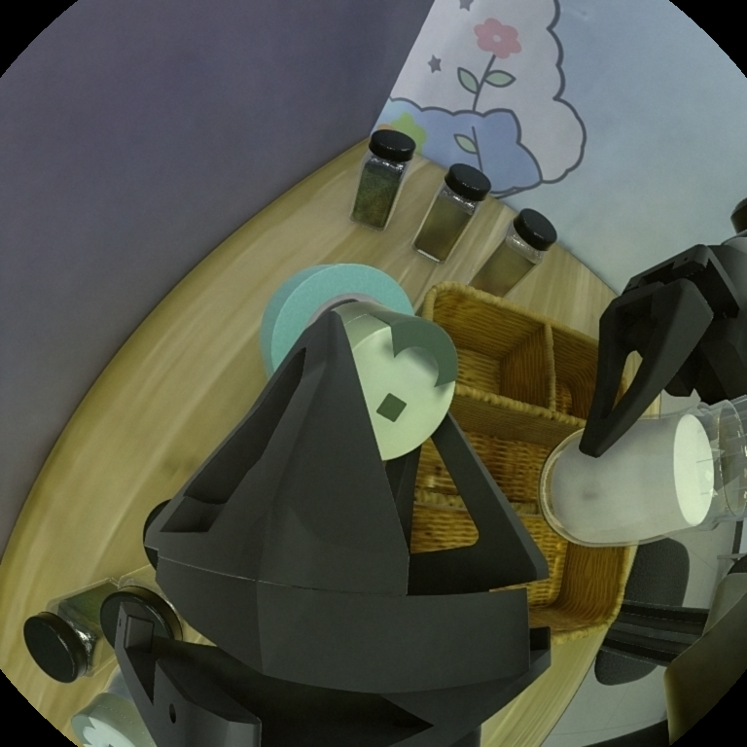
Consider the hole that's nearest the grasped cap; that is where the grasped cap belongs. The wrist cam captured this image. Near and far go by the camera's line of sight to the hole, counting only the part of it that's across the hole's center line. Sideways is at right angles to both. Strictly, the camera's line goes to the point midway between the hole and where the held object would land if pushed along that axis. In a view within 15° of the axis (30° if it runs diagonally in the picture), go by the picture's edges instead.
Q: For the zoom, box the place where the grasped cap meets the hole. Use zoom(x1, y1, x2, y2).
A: zoom(110, 200, 440, 530)
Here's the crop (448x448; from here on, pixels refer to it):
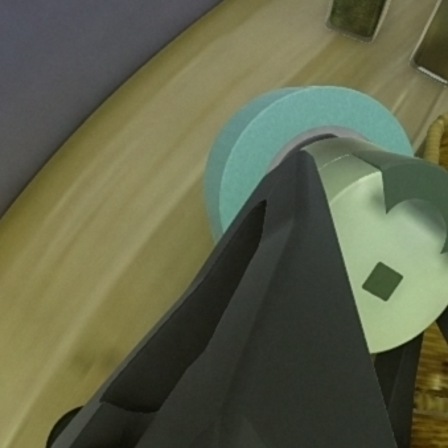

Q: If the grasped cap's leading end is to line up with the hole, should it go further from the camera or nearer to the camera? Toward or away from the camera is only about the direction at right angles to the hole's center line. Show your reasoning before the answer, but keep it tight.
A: Leading end at (337, 227), hole at (328, 197)
Gap along the axis ≈ 55.6 mm
Pushed straight in, it lands at (272, 188)
Its miss has a component of 54.3 px nearer to the camera
Scale that way ≈ 2.28 px/mm
Offset = 54.3 / 2.28 = 23.8 mm
So: further

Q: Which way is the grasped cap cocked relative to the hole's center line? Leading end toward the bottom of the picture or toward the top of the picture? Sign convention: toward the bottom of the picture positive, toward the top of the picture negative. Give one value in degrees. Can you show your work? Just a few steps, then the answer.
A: Leading end at (337, 227)
20 mm back along its center line: (372, 253)
If it were straight, that would be at (376, 249)
The difference has a component of 5.0 px toward the bottom of the picture
At about 4.23 px/mm, that's 5.0 / 4.23 = 1.2 mm
Its tail end leans asin(1.2 / 20) = 3° that way, so its leading end points toward the top of the picture
So: -3
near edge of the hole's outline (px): (276, 168)
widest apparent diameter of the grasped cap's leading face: 179 px
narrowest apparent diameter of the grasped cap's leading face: 153 px
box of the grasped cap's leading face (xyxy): [249, 137, 413, 307]
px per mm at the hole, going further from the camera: 2.1
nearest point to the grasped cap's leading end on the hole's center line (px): (408, 236)
